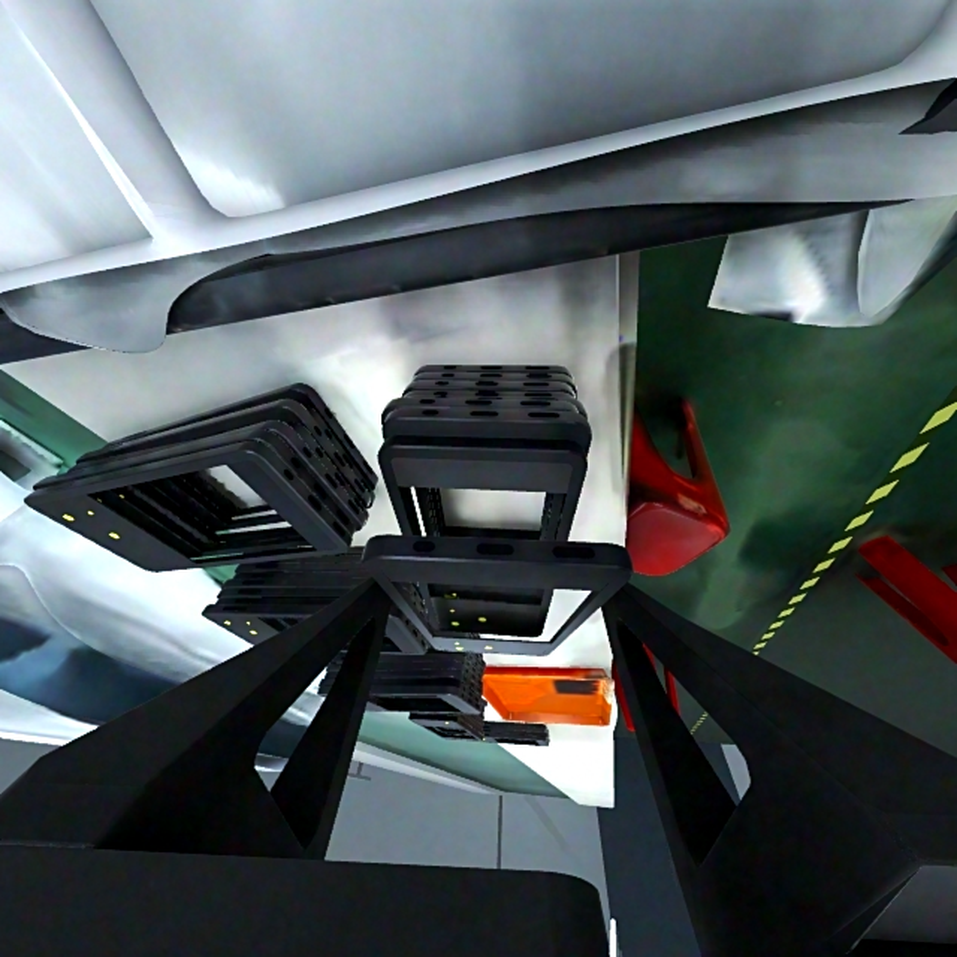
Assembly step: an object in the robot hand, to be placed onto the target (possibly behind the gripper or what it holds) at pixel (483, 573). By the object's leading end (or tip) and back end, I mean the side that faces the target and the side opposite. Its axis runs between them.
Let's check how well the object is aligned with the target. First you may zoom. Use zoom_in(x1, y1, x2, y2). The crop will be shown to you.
zoom_in(240, 330, 770, 860)
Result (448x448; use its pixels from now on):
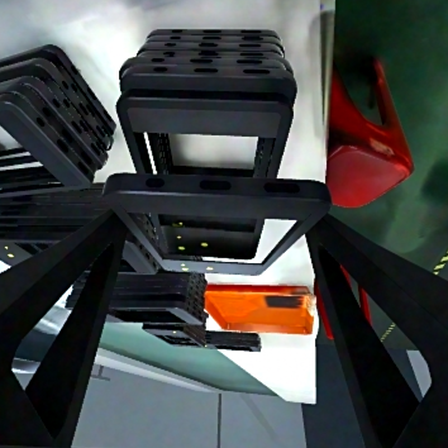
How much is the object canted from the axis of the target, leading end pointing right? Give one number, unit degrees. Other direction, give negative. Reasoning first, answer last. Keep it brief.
Leading end at [213, 238]
10 mm back along its center line: [212, 258]
If it were straight, that would be at [212, 257]
The difference has a component of 0.6 px right
At about 1.86 px/mm, that's 0.6 / 1.86 = 0.3 mm
Its back end leans asin(0.3 / 10) = 2° that way, so its leading end points left
=> -2
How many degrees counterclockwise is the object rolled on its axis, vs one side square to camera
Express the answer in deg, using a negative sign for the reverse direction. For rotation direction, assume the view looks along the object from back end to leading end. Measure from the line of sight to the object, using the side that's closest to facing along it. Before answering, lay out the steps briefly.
Across its leading end, its midline runs from [147, 235] to [281, 242]
Square to the camera, that would run from [147, 235] to [281, 242]
So it's rolled about 0°
=> 0
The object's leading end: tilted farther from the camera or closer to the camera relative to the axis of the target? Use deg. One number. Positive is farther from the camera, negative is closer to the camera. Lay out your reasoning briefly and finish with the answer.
Leading end at [213, 238]
10 mm back along its center line: [212, 258]
If it were straight, that would be at [212, 257]
The difference has a component of 1.3 px farther from the camera
At about 0.72 px/mm, that's 1.3 / 0.72 = 1.8 mm
Its back end leans asin(1.8 / 10) = 10° that way, so its leading end points closer to the camera
=> -10
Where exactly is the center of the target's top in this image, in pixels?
[205, 205]
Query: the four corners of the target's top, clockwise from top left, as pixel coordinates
[109, 96], [299, 102], [254, 261], [161, 254]
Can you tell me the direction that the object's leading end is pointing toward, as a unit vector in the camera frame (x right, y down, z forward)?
[0.05, -0.81, 0.59]
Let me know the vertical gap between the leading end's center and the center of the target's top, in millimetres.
18.6
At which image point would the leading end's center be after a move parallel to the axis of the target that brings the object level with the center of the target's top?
[214, 208]
